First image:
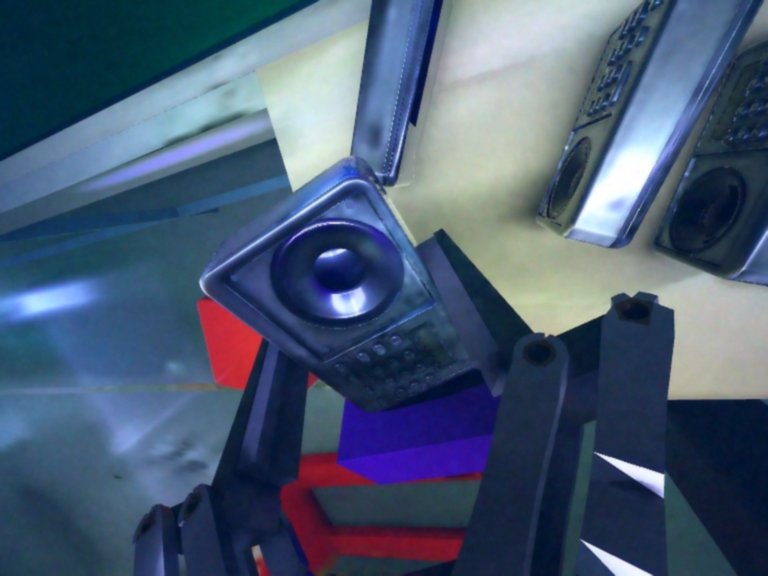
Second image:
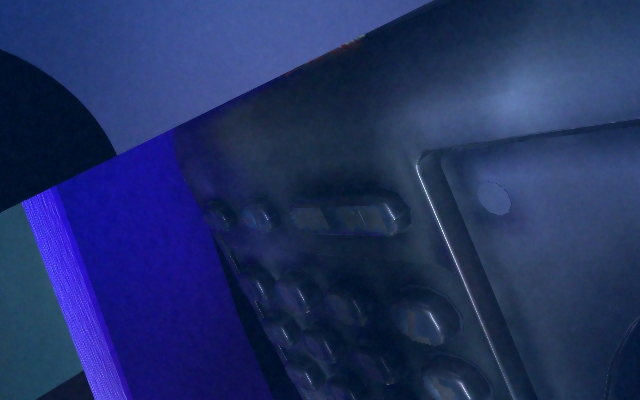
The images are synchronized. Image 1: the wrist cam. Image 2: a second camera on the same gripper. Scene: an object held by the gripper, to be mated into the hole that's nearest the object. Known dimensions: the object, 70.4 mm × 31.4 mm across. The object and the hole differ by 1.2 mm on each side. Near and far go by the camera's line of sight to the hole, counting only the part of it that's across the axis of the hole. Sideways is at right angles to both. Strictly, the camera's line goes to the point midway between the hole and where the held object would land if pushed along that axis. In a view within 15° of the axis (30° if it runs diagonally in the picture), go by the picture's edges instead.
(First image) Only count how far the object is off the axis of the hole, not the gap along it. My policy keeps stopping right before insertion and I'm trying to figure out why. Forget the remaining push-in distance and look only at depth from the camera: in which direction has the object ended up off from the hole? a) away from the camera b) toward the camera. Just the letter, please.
b
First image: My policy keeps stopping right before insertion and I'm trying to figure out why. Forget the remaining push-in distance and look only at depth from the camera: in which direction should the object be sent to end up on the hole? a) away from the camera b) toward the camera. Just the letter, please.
a
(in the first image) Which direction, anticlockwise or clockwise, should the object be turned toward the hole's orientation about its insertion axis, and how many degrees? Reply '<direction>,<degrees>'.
clockwise,11.1
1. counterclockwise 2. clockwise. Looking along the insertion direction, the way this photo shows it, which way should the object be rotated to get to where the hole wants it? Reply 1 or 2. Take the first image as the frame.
2
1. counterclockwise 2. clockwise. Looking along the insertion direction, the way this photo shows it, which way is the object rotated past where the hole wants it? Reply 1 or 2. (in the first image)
1
